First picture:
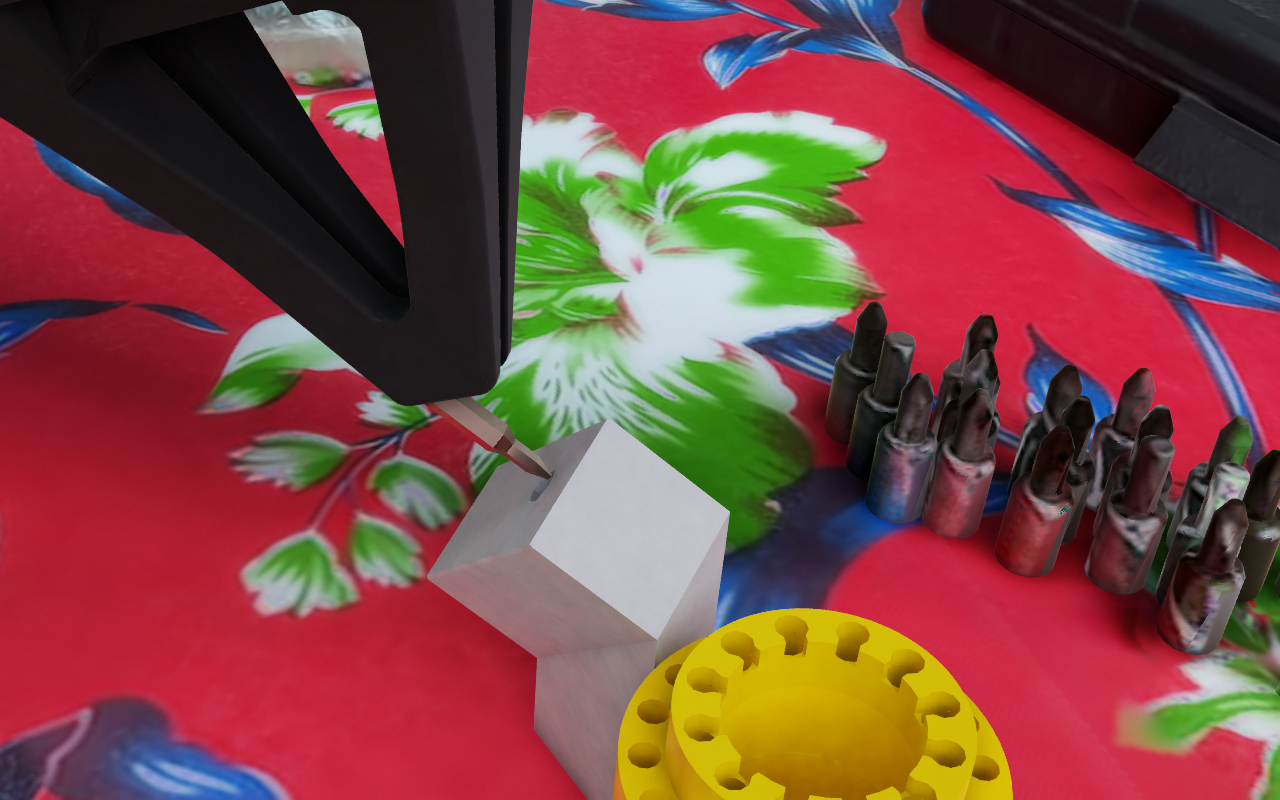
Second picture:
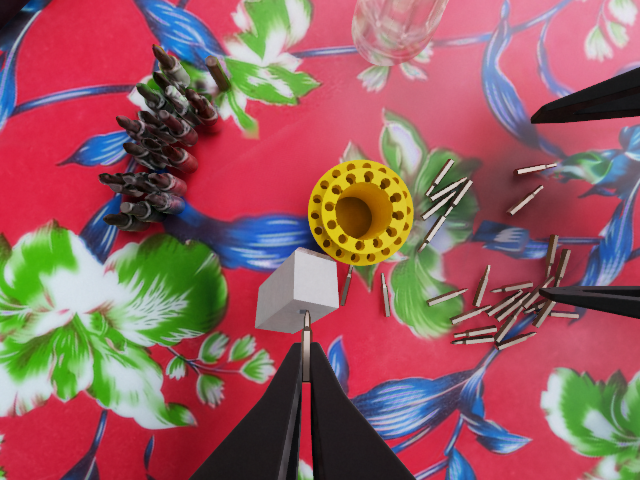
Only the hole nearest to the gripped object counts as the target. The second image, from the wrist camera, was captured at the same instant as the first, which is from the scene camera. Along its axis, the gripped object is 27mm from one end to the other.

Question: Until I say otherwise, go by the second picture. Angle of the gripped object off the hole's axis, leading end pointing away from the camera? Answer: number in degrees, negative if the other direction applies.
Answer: -1
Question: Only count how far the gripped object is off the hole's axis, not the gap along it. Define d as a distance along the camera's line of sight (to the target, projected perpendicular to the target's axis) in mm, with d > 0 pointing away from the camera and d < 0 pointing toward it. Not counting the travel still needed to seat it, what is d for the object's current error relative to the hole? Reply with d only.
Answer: -4.0
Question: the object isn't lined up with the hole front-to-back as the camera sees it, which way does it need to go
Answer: back, away from the camera
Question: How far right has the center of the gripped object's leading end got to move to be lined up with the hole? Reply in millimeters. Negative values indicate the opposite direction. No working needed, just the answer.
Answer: -2.0
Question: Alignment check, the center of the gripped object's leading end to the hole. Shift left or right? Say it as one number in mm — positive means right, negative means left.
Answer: -2.0
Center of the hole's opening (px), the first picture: [541, 486]
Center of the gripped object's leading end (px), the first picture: [549, 476]
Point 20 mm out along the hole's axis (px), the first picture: [427, 400]
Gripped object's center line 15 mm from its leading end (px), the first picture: [462, 411]
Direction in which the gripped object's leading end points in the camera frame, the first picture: [0.77, 0.60, 0.23]
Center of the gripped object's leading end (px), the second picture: [307, 310]
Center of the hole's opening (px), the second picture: [302, 311]
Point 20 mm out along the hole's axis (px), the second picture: [302, 361]
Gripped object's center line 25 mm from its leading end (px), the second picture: [306, 376]
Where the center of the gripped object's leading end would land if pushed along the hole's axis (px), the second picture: [307, 308]
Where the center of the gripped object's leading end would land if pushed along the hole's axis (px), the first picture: [555, 480]
